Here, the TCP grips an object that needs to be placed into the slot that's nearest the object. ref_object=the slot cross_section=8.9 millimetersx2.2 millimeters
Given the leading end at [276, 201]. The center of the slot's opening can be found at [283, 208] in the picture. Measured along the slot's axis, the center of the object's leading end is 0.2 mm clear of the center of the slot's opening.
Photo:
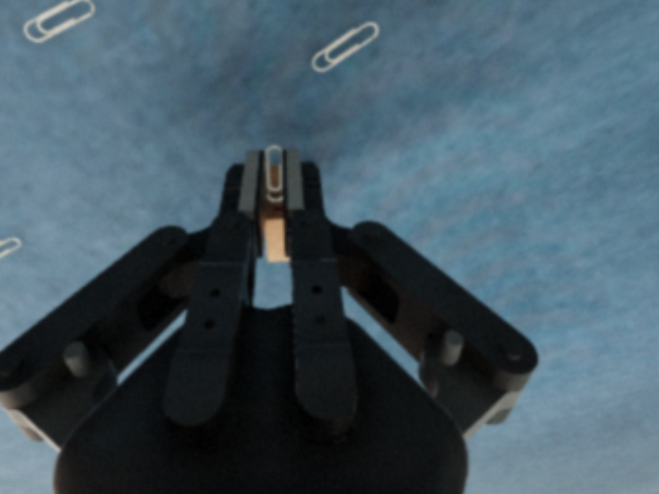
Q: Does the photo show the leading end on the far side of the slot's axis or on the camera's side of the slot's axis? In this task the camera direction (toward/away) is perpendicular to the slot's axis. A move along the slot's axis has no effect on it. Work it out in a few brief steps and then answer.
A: Leading end at [276, 201], slot at [283, 208]
Gap along the axis ≈ 0.2 mm
Pushed straight in, it lands at [276, 201]
Its miss has a component of 7.5 px away from the camera
Scale that way ≈ 1.62 px/mm
Offset = 7.5 / 1.62 = 4.6 mm
Answer: Far side

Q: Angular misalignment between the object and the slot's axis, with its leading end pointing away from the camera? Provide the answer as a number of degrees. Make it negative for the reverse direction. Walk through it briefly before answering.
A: If it were straight, the object would be seen about 49° from end-on
It's seen about 47° from end-on
Its back end leans 49 - 47 = 2° towards the camera, so its leading end points away from the camera
Answer: 2

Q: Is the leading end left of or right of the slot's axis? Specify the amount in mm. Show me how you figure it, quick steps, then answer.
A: Leading end at [276, 201], slot at [283, 208]
Gap along the axis ≈ 0.2 mm
Pushed straight in, it lands at [276, 201]
Its miss has a component of 7.2 px left
Scale that way ≈ 2.43 px/mm
Offset = 7.2 / 2.43 = 3.0 mm
Answer: Left, 3.0 mm
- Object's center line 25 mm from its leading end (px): [273, 153]
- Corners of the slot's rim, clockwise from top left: [272, 207], [294, 206], [294, 210], [272, 210]
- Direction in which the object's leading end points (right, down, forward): [0.00, 0.75, 0.66]
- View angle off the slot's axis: 48°
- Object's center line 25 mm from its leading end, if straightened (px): [272, 152]
